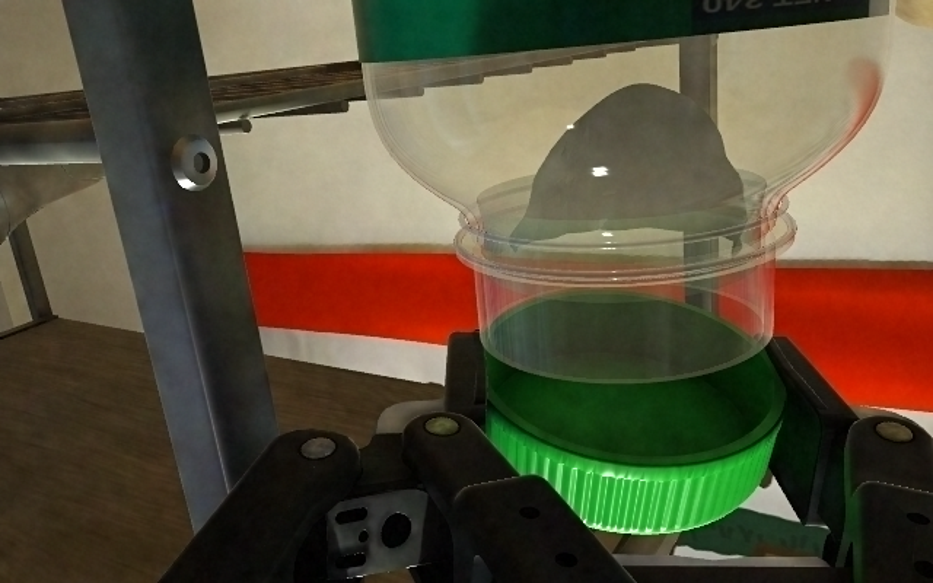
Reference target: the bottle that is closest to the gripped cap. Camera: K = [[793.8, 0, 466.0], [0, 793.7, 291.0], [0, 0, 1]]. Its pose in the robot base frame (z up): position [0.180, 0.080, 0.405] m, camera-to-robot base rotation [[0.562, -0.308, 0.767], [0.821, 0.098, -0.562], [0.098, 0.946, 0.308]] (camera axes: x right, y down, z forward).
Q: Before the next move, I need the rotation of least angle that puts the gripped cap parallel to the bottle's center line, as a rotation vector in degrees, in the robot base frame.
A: [-11, -5, 0]

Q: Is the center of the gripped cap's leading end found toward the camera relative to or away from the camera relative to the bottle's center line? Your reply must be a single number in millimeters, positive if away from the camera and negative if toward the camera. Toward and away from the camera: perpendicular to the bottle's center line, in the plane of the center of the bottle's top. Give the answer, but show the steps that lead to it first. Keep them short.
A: Leading end at x=625, y=362, bottle at x=621, y=325
Gap along the axis ≈ 11.9 mm
Pushed straight on, it lands at x=622, y=304
Its miss has a component of 20.2 px away from the camera
Scale that way ≈ 1.91 px/mm
Offset = 20.2 / 1.91 = 10.6 mm
Final answer: 10.6

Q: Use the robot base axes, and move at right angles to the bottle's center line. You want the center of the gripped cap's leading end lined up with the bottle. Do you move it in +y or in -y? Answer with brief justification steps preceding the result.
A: Move right ≈ -0.5 mm, along [0.42, 0.91, 0.00]
Move away from the camera ≈ -10.6 mm, along [0.91, -0.42, 0.00]
y: -0.5 × 0.91 + -10.6 × -0.42 = 4.0 mm
Final answer: +y

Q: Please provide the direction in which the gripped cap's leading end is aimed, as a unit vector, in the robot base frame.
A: [-0.09, 0.19, -0.98]

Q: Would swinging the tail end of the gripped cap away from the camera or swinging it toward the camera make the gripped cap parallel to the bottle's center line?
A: Toward

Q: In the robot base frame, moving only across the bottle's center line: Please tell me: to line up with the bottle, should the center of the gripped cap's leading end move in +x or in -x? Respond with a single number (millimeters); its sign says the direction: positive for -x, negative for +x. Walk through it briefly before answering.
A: Move right ≈ -0.5 mm, along [0.42, 0.91, 0.00]
Move away from the camera ≈ -10.6 mm, along [0.91, -0.42, 0.00]
x: -0.5 × 0.42 + -10.6 × 0.91 = -9.9 mm
Final answer: 9.9

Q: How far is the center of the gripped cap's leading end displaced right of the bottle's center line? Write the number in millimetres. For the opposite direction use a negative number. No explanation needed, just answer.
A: 0.5

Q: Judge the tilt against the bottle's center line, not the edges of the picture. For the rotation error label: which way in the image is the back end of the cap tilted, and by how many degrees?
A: Left, 8°

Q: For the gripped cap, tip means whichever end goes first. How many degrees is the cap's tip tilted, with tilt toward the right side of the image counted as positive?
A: 8°
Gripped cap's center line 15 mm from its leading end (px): x=617, y=424
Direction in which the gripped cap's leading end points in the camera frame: [0.01, -0.88, -0.48]
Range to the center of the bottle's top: 14.3 cm
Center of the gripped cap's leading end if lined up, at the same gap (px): x=623, y=386
